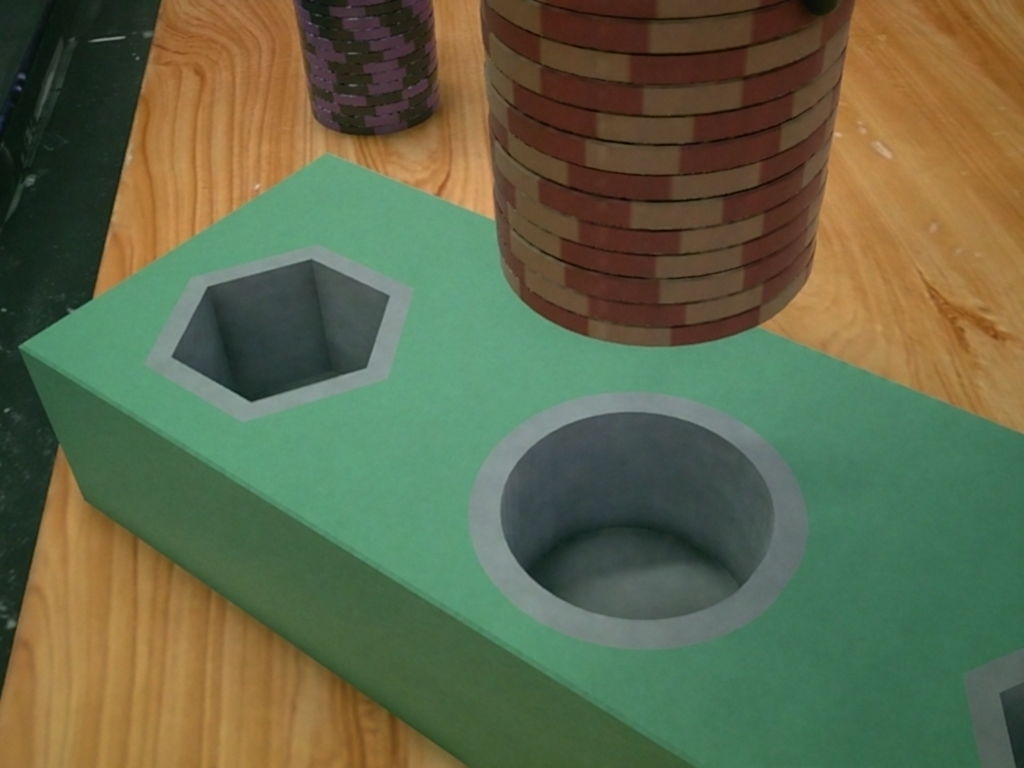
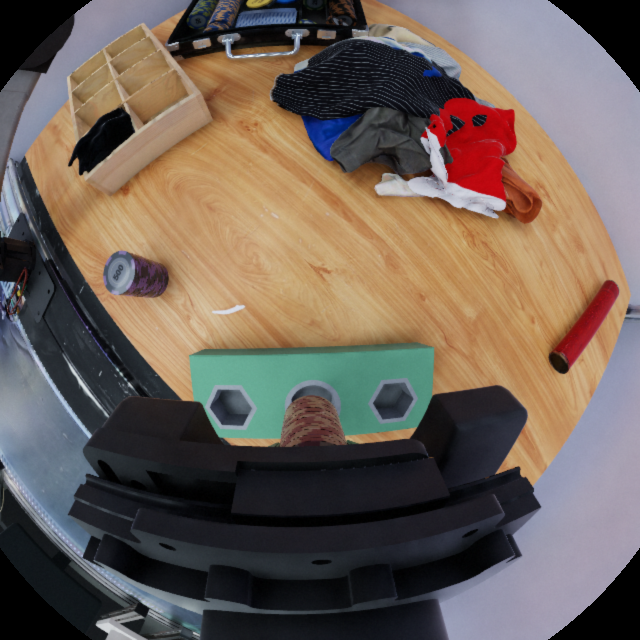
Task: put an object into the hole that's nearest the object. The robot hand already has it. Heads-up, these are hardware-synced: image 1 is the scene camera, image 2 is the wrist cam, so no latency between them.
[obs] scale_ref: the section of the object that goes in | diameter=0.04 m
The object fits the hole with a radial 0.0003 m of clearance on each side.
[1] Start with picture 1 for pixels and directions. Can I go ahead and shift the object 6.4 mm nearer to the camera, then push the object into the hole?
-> Yes. It's already straight, so go ahead.
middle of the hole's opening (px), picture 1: [636, 506]
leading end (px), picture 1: [654, 246]
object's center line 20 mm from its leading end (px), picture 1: [659, 104]
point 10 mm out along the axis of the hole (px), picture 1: [639, 459]
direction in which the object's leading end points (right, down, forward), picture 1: [0.06, 0.73, 0.68]
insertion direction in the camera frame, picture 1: [0.03, 0.74, 0.67]
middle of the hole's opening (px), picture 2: [312, 407]
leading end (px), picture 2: [311, 420]
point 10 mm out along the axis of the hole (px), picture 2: [313, 411]
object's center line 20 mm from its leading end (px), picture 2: [312, 432]
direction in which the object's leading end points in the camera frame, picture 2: [-0.06, -0.06, 1.00]
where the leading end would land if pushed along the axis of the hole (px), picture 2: [309, 401]
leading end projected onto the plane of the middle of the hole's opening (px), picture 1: [639, 474]

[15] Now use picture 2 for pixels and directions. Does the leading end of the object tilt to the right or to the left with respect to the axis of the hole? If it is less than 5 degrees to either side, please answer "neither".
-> neither

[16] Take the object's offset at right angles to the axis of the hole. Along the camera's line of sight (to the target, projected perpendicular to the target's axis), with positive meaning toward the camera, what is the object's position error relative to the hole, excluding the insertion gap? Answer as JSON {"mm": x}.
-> {"mm": 5.9}

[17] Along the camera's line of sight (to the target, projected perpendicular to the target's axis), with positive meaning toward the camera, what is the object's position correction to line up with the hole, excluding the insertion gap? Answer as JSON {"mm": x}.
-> {"mm": -5.9}

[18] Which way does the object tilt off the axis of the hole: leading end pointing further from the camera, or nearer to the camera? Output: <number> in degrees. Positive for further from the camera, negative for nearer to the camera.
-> -1
